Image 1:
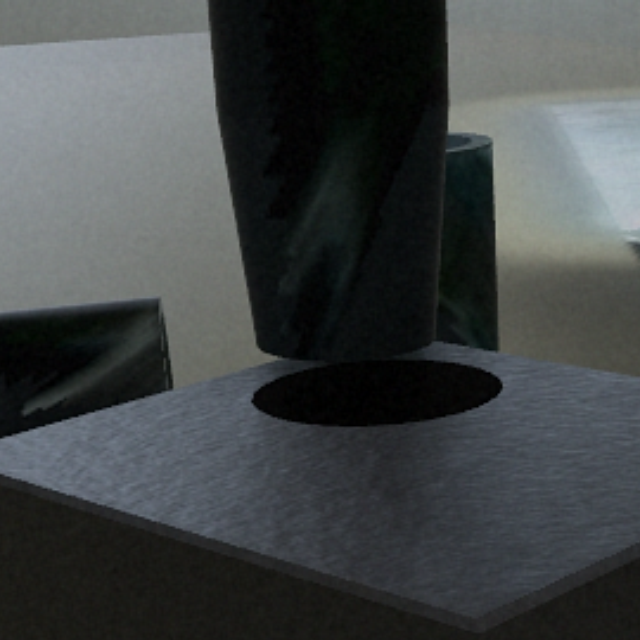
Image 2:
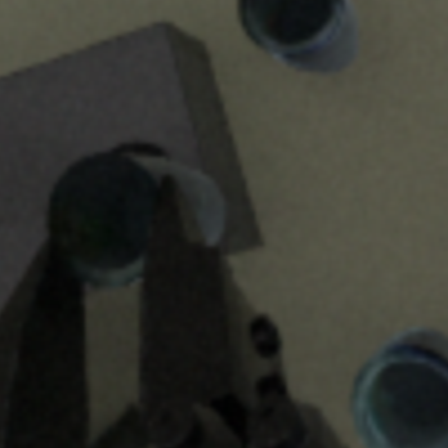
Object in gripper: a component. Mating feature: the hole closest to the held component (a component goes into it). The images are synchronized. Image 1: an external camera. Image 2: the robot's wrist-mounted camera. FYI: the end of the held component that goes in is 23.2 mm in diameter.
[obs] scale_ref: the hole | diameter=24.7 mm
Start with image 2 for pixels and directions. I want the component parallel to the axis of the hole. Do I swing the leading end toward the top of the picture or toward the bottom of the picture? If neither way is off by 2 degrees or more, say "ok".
ok
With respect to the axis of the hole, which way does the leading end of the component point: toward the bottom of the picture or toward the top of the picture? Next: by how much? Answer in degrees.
1 degree up
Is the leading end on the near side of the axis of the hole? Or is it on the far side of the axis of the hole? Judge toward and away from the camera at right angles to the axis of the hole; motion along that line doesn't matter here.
Near side
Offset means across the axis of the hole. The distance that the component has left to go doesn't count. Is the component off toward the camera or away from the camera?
toward the camera
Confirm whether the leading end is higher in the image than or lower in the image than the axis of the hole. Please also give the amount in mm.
3.9 mm lower
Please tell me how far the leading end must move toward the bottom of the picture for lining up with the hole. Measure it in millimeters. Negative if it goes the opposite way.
-3.9
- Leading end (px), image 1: (346, 340)
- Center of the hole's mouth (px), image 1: (377, 390)
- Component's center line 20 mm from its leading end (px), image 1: (335, 146)
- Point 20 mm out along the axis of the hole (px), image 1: (364, 186)
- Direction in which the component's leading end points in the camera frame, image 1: [0.02, 0.94, 0.35]
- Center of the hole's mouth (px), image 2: (136, 194)
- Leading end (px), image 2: (186, 211)
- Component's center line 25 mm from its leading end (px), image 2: (152, 214)
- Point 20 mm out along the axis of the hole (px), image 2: (106, 193)
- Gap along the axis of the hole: 2.0 mm
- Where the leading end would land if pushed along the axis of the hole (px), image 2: (189, 211)
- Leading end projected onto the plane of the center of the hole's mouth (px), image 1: (347, 359)
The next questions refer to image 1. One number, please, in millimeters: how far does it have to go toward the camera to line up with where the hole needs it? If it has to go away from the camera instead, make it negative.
+13.5 mm
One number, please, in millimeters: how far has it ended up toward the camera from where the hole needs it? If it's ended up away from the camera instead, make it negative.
-13.5 mm
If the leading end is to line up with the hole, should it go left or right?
Right
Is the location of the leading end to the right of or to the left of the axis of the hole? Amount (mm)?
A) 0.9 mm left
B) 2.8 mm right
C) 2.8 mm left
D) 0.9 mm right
C
